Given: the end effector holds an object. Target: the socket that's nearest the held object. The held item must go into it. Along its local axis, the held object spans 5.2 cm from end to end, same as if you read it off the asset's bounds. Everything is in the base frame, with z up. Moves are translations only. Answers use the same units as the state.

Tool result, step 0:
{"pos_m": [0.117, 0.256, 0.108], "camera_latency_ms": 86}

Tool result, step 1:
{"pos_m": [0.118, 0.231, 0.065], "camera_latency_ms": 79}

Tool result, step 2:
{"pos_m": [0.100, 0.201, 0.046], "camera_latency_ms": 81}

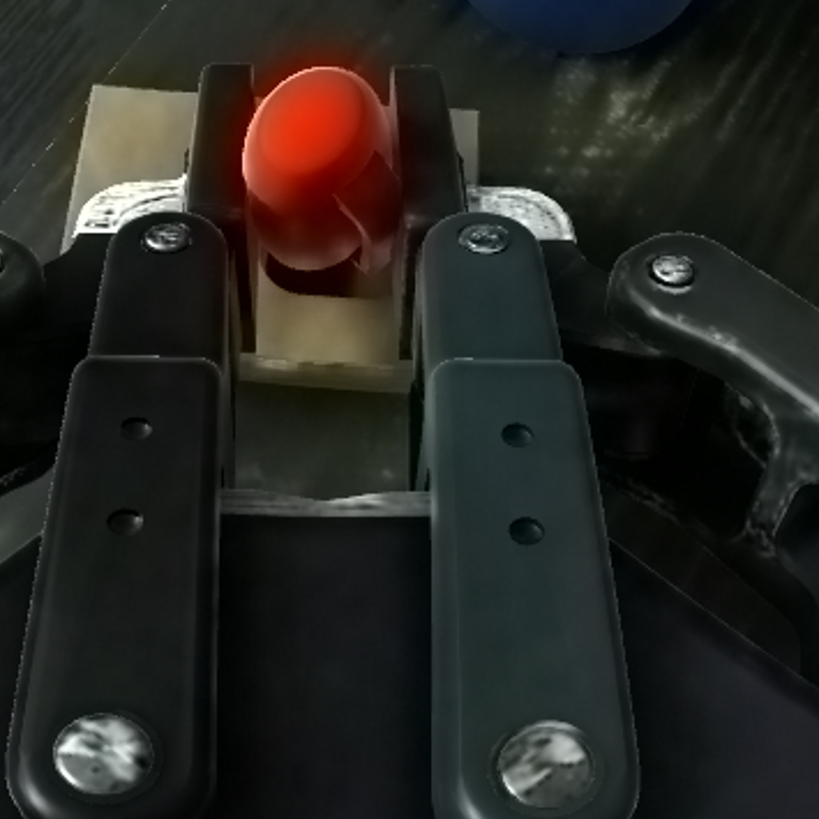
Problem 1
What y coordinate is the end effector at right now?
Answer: 0.201
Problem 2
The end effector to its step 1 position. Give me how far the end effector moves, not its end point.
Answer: [0.018, 0.030, 0.019]
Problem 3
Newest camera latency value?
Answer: 81 ms
